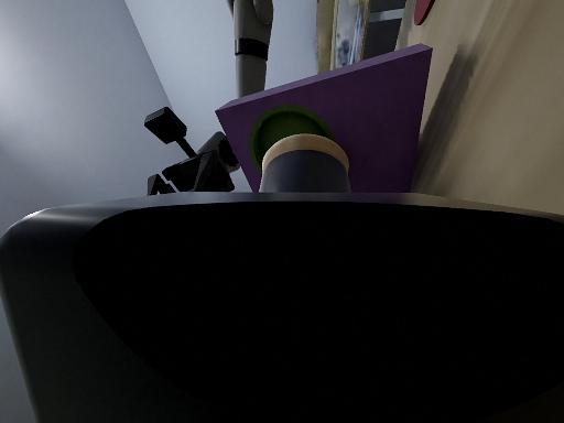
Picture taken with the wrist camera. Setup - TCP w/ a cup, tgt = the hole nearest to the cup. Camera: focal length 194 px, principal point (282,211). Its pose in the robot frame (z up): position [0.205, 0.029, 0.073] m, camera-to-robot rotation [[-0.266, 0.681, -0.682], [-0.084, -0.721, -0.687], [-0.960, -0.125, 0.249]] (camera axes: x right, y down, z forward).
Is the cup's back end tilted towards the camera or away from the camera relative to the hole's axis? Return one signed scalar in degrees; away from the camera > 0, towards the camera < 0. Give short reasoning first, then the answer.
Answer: Leading end at (304,168)
20 mm back along its center line: (304,184)
If it were straight, that would be at (300,180)
The difference has a component of 3.4 px away from the camera
At about 0.89 px/mm, that's 3.4 / 0.89 = 3.8 mm
Its back end leans asin(3.8 / 20) = 11° that way, so its leading end points towards the camera
Answer: 11
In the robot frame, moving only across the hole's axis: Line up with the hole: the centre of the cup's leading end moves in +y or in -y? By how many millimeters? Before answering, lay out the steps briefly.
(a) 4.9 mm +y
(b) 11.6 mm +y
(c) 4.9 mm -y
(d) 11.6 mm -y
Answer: Move right ≈ -18.1 mm, along [0.00, -0.37, -0.93]
Move away from the camera ≈ 1.9 mm, along [0.00, -0.93, 0.37]
y: -18.1 × -0.37 + 1.9 × -0.93 = 4.9 mm
Answer: a
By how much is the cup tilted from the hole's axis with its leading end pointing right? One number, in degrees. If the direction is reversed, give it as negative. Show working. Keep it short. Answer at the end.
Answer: Leading end at (304,168)
20 mm back along its center line: (304,184)
If it were straight, that would be at (300,180)
The difference has a component of 5.4 px right
At about 1.1 px/mm, that's 5.4 / 1.1 = 4.9 mm
Its back end leans asin(4.9 / 20) = 14° that way, so its leading end points left
Answer: -14
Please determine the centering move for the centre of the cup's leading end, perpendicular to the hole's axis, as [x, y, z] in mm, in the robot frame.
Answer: [0.0, 5.1, 17.5]
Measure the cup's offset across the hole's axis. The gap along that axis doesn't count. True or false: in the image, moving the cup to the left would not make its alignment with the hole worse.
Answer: True
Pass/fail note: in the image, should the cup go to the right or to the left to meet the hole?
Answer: To the left
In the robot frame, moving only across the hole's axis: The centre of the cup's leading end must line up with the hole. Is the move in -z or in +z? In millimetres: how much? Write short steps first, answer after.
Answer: Move right ≈ -18.1 mm, along [0.00, -0.37, -0.93]
Move away from the camera ≈ 1.9 mm, along [0.00, -0.93, 0.37]
z: -18.1 × -0.93 + 1.9 × 0.37 = 17.5 mm
Answer: 17.5 mm +z
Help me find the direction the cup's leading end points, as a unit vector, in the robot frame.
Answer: [-0.95, 0.27, 0.16]
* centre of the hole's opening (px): (290,154)
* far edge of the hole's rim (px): (279,183)
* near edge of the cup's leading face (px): (323,135)
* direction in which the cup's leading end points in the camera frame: [0.08, -0.86, 0.50]
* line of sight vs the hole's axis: 31°
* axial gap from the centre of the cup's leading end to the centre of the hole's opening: 16.8 mm
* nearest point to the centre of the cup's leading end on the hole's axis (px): (286,162)
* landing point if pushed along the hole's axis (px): (307,159)
